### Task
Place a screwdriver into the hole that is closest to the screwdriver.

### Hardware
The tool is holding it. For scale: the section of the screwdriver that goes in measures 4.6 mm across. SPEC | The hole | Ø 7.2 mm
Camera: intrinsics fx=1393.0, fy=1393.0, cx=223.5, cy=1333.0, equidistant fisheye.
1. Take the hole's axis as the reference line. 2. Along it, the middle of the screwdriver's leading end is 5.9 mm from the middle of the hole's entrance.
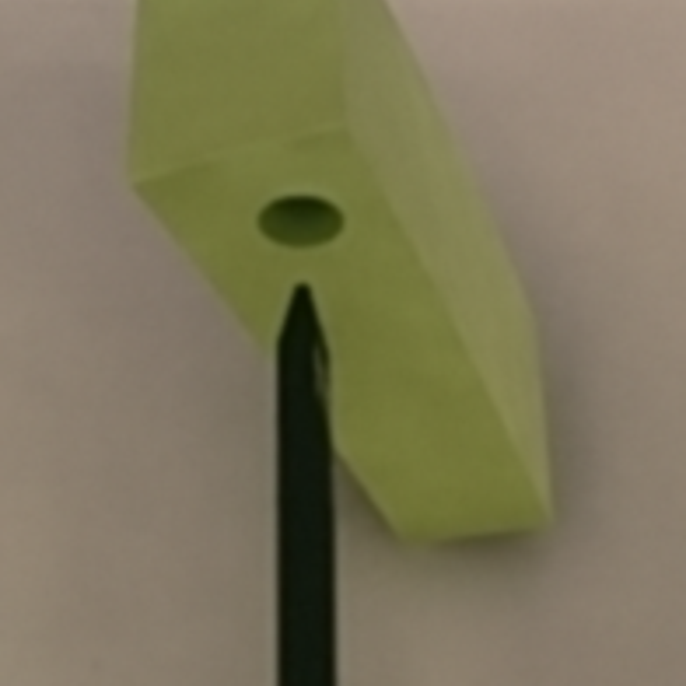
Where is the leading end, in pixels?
(302, 286)
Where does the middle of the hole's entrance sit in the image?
(300, 221)
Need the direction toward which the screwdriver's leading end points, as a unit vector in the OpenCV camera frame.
[0.01, -0.99, -0.12]
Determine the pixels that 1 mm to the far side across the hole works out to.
7.4
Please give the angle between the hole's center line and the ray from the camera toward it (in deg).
49
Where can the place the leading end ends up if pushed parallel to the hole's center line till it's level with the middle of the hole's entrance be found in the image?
(301, 235)
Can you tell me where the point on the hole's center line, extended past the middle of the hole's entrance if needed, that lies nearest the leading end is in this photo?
(302, 273)
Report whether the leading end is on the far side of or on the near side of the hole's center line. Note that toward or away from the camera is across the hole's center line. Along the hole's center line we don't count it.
far side
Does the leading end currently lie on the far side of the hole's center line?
yes
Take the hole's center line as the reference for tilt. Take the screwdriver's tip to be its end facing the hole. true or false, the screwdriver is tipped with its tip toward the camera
true
